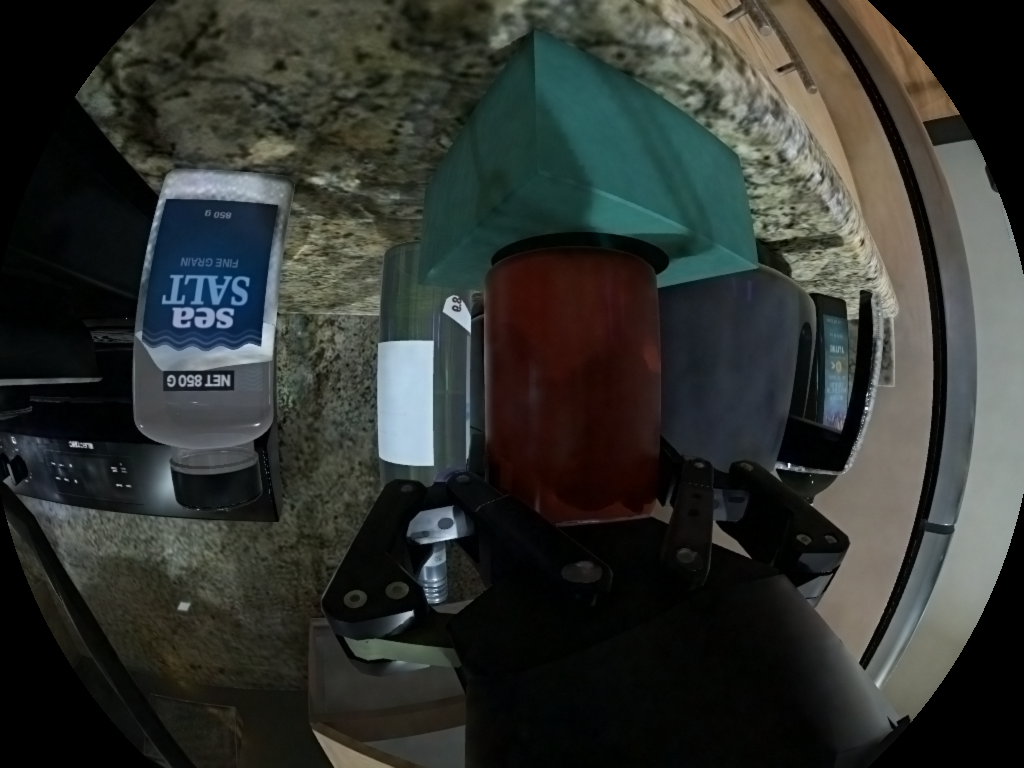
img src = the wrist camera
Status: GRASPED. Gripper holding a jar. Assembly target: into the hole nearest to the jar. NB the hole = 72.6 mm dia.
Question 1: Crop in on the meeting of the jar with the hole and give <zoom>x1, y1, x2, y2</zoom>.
<zoom>340, 160, 780, 600</zoom>
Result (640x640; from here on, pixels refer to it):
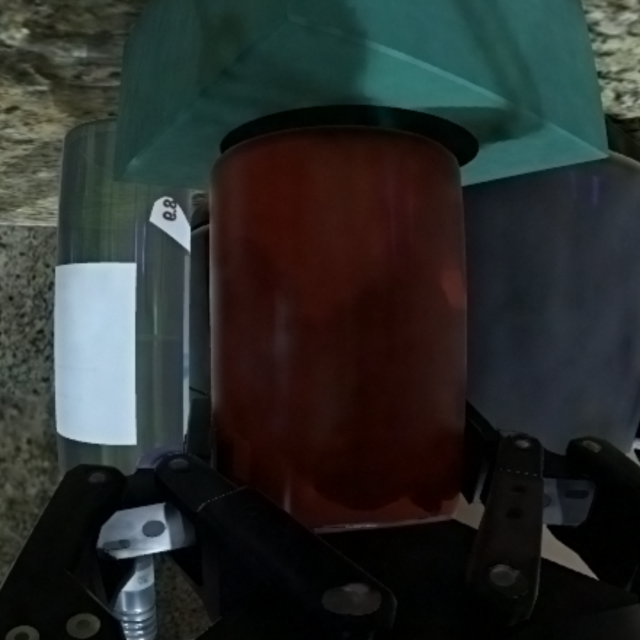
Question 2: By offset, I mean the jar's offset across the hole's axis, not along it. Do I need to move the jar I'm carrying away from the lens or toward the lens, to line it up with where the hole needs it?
I need to move it toward the lens.
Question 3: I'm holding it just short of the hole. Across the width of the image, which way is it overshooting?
To the left.
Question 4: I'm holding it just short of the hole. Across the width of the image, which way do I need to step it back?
To the right.
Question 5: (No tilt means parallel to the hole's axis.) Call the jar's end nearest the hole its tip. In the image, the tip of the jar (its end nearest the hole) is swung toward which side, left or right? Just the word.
left
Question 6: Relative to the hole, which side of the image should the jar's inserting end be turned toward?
Right
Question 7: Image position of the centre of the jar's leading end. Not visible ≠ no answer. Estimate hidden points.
(334, 162)
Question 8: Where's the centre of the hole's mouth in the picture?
(349, 153)
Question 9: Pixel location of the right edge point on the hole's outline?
(475, 157)
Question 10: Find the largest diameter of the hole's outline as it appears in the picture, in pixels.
258 px
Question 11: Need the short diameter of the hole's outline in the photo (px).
79 px
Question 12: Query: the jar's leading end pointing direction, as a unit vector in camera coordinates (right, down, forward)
[-0.01, -1.00, -0.02]
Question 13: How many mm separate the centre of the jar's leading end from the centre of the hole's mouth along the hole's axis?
1.5 mm
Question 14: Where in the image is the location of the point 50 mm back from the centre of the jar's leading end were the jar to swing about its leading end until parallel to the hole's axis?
(333, 336)
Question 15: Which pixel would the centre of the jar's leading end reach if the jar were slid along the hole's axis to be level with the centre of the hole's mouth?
(334, 157)
